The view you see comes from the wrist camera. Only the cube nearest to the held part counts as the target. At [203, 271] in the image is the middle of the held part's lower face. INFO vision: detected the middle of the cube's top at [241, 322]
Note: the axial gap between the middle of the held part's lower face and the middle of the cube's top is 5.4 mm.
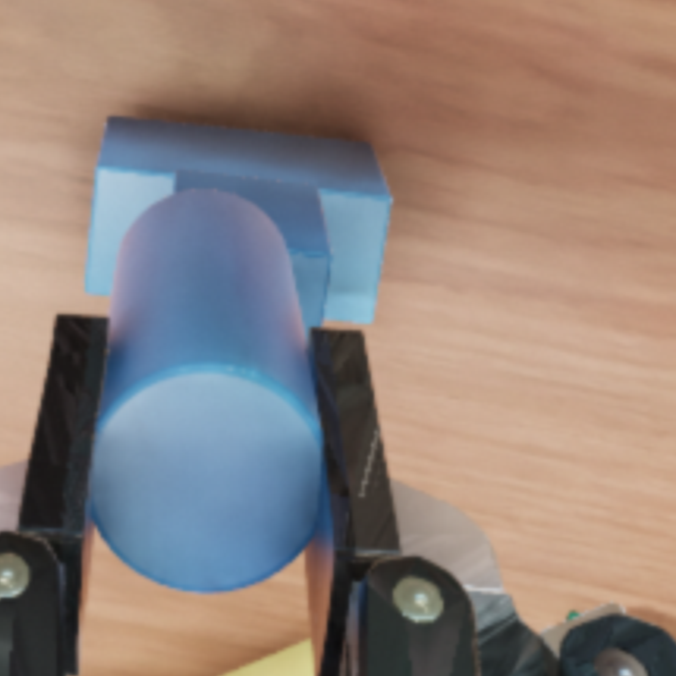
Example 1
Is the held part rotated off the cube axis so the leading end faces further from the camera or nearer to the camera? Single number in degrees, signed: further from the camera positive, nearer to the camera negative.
+5

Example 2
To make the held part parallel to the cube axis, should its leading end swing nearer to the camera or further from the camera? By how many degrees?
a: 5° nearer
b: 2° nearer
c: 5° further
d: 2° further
a

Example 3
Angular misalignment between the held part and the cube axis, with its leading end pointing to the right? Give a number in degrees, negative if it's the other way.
-1

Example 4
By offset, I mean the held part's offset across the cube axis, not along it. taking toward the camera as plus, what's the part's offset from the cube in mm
+13.1 mm

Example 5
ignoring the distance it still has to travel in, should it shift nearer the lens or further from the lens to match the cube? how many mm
further from the lens, 13.1 mm

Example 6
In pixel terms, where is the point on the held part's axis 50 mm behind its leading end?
[206, 433]

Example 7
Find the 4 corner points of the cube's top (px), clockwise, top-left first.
[170, 234], [335, 254], [310, 408], [150, 388]

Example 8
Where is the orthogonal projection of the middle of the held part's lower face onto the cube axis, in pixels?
[242, 339]

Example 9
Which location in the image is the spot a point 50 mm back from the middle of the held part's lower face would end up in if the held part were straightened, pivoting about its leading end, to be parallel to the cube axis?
[203, 464]

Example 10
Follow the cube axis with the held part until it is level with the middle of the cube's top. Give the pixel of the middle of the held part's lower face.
[203, 255]
